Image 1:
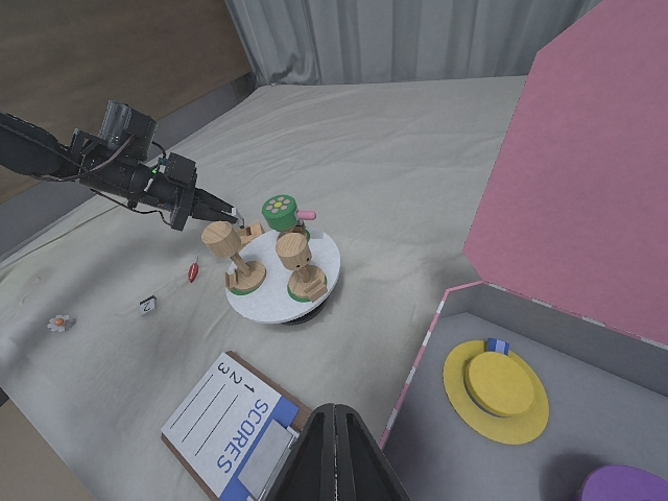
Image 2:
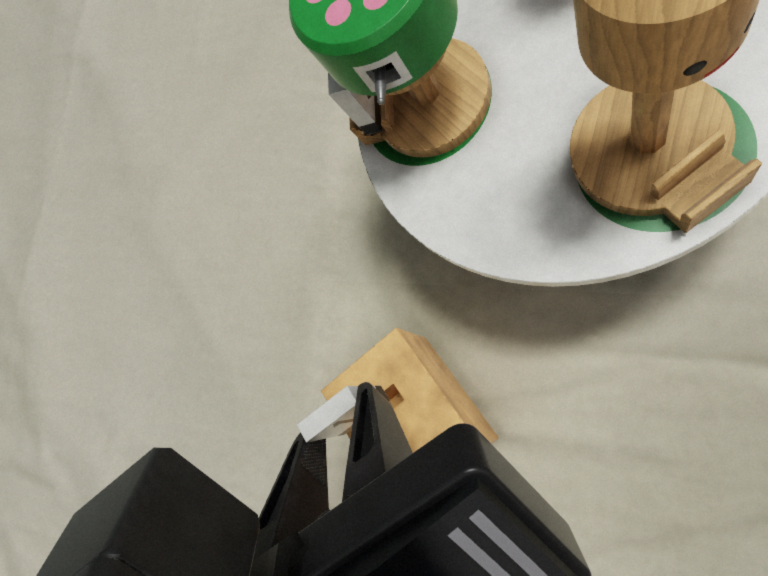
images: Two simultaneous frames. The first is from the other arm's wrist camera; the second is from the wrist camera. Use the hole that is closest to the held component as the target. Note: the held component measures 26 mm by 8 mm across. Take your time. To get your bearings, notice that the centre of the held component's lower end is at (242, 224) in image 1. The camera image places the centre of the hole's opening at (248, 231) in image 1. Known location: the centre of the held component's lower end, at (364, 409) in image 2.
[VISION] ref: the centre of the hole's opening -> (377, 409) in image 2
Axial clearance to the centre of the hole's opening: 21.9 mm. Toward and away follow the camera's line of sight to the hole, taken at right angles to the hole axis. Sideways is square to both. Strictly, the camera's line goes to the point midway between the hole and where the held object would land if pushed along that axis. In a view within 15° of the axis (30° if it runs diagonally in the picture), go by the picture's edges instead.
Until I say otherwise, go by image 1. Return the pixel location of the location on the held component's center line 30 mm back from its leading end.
(235, 213)
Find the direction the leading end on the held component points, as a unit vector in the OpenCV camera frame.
[0.21, 0.63, 0.75]
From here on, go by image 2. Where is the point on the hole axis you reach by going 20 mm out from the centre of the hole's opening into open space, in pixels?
(358, 409)
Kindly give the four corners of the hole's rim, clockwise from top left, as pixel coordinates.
(350, 418), (393, 383), (404, 399), (361, 434)
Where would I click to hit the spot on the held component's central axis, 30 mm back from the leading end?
(332, 413)
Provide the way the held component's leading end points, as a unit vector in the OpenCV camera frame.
[0.37, 0.16, 0.91]
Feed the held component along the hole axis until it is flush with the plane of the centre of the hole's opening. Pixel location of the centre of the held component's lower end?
(384, 409)
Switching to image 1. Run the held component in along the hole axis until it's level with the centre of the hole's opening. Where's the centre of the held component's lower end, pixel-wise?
(247, 232)
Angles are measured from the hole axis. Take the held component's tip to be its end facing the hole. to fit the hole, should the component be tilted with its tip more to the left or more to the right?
left
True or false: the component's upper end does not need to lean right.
false
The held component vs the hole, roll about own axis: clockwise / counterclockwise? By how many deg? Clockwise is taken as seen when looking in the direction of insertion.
clockwise, 2°
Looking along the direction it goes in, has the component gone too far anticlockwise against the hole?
No
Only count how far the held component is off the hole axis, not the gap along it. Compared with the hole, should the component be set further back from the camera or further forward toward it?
Further back
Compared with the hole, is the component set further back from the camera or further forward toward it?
Further forward
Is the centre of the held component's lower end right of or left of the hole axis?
left
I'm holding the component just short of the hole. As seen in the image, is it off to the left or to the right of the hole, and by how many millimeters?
To the left, 2.8 mm
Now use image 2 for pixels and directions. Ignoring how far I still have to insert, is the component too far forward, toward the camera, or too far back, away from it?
It's too far forward.
